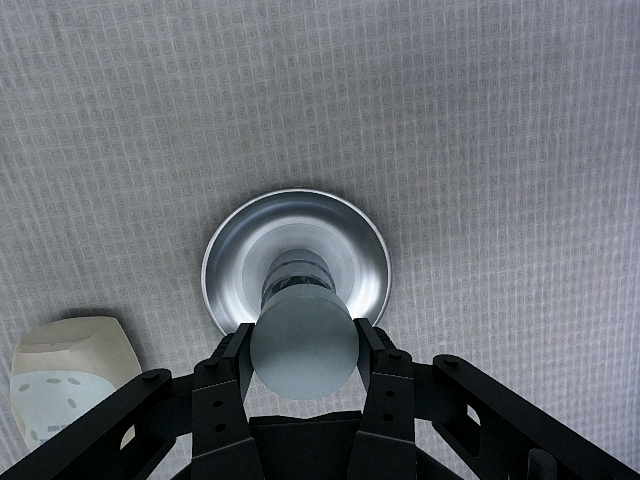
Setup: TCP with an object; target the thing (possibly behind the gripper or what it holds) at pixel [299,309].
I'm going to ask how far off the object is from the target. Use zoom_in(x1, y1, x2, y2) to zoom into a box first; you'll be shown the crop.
zoom_in(220, 220, 410, 410)
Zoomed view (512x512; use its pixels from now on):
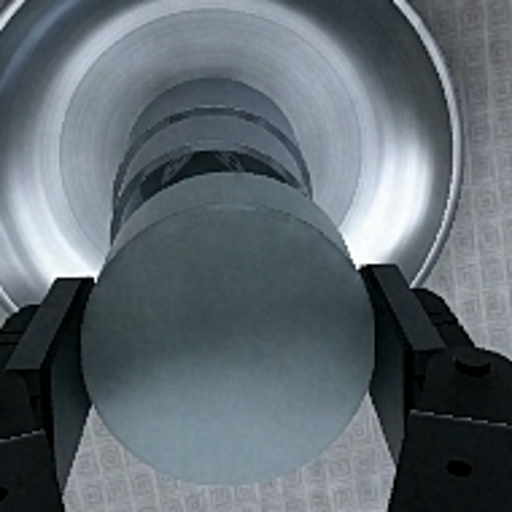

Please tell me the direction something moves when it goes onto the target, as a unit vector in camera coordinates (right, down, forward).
[-0.08, -0.20, 0.98]

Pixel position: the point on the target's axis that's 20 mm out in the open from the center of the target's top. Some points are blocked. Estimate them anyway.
[215, 285]

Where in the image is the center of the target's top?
[214, 240]

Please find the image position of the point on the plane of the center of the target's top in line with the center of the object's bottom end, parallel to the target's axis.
[227, 263]

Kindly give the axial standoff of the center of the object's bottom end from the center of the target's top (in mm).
14.4 mm

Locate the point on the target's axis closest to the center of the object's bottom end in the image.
[214, 271]

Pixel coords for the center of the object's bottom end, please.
[229, 296]

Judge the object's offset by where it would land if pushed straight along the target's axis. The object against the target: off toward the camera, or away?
away

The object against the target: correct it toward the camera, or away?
toward the camera

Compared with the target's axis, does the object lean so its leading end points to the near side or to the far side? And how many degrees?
far side, 6°

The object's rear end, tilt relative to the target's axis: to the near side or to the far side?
near side
